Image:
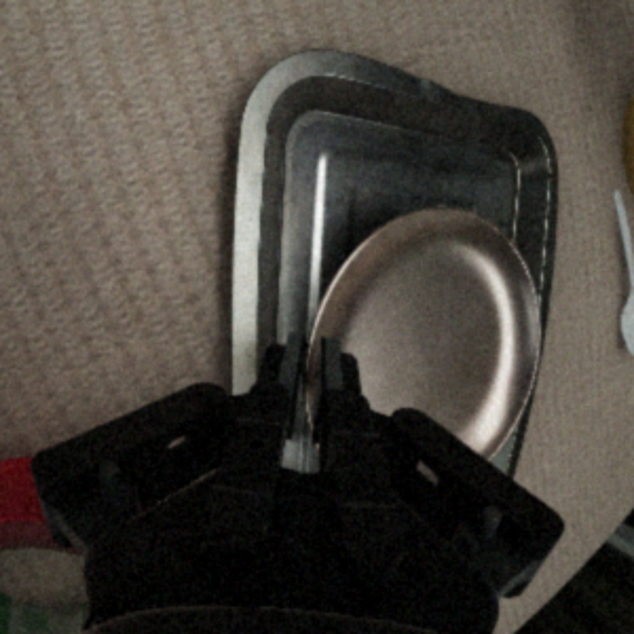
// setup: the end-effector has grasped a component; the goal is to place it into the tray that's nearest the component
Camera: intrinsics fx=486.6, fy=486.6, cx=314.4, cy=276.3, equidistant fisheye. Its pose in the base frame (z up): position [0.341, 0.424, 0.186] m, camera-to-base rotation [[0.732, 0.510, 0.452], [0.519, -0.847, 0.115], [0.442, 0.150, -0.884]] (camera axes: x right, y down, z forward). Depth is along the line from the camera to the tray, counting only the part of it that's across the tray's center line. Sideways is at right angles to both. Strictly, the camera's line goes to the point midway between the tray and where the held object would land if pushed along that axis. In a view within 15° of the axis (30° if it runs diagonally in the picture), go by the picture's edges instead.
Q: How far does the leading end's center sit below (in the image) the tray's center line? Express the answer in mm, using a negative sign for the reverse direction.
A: 1.0
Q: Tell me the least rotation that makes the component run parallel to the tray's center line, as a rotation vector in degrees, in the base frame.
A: [4, 3, 0]
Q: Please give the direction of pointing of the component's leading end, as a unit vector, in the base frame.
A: [0.05, -0.07, -1.00]
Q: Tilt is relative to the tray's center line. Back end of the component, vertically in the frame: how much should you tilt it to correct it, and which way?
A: 4°, down
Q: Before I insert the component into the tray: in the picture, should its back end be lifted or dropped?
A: Dropped
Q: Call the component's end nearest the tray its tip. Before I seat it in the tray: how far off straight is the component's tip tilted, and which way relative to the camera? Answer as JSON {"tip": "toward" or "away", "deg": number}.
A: {"tip": "away", "deg": 2}
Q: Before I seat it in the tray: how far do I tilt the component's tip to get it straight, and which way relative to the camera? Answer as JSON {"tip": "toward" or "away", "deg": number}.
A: {"tip": "toward", "deg": 2}
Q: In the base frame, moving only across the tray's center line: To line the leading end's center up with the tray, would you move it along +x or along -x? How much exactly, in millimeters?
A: +x, 1.2 mm
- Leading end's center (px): (427, 358)
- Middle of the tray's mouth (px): (423, 354)
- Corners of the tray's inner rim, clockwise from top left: (273, 70), (549, 137), (496, 508), (254, 588)
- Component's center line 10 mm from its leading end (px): (441, 363)
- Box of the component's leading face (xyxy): [325, 243, 504, 465]
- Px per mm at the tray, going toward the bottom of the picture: 2.1
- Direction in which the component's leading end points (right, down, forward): [-0.44, -0.07, 0.90]
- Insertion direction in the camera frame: [-0.44, -0.15, 0.88]
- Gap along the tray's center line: 5.2 mm
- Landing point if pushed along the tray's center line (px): (420, 355)
